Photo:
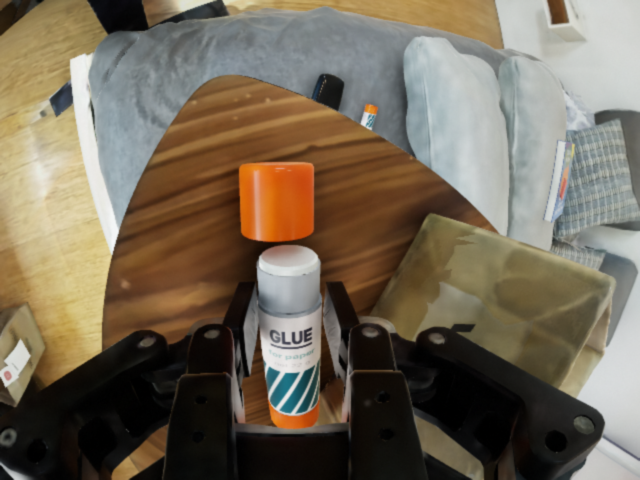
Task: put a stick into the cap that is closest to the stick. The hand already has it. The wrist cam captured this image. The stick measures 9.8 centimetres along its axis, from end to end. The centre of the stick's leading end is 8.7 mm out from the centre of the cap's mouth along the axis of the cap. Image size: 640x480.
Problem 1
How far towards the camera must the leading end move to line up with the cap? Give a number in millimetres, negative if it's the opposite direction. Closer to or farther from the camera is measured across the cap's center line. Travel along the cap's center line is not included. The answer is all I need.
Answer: -2.7
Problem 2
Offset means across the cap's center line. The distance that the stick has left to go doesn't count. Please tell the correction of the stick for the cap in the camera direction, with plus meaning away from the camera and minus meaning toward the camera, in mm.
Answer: +2.7 mm
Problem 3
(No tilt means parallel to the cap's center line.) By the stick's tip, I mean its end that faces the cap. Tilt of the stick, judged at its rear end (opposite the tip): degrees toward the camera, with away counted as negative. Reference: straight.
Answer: -3°
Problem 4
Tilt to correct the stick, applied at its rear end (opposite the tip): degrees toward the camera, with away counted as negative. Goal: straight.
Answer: 3°
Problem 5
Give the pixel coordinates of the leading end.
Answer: (288, 254)
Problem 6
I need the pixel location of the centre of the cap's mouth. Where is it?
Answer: (277, 230)
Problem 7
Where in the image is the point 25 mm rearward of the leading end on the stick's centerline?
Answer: (289, 309)
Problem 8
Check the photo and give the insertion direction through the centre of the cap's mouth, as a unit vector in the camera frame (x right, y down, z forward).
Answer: [0.01, -0.95, -0.30]
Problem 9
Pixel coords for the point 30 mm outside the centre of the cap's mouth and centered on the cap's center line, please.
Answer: (280, 300)
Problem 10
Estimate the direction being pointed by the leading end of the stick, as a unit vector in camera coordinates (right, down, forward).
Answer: [0.02, -0.94, -0.35]
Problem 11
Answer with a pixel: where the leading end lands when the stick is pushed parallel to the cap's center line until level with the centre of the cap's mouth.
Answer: (287, 232)
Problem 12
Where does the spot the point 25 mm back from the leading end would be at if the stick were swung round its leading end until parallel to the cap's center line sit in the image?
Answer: (290, 311)
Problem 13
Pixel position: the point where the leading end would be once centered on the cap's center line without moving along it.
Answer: (278, 252)
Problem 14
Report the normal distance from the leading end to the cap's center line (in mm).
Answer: 4.7
